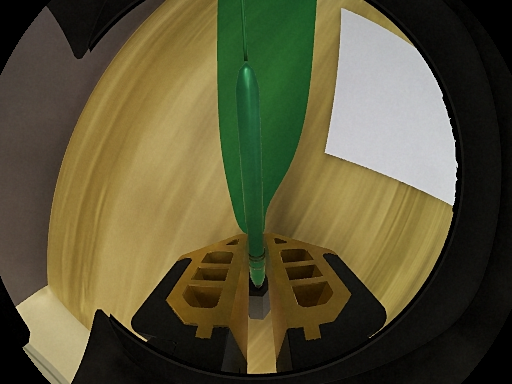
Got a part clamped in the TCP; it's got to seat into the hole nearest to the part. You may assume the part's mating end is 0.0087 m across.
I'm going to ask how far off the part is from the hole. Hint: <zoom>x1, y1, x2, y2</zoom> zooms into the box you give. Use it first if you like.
<zoom>210, 230, 310, 330</zoom>
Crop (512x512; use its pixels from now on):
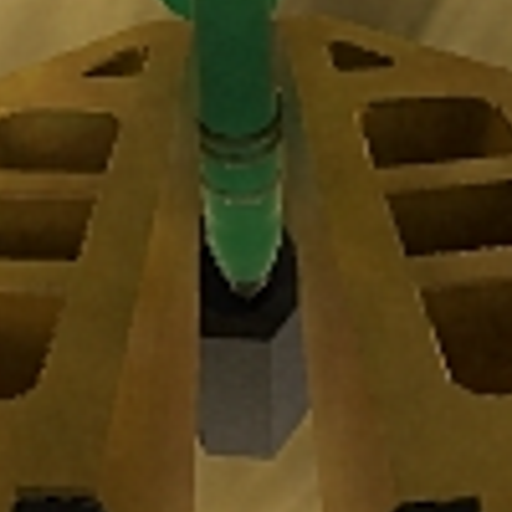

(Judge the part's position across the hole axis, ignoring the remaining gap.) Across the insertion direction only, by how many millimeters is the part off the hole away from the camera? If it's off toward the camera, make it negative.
-3.4 mm

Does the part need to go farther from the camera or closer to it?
Farther from the camera, by 3.4 mm.

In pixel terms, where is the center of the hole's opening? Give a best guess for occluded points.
x=233, y=276

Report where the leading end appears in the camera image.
x=248, y=292

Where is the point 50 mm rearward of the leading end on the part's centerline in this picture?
x=233, y=46

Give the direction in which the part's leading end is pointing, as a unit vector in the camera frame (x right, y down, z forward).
[0.04, 0.83, 0.56]

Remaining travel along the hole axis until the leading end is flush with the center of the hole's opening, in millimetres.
1.3 mm

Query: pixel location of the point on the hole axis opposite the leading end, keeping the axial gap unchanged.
x=233, y=271

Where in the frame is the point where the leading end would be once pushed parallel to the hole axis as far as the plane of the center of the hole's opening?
x=248, y=297
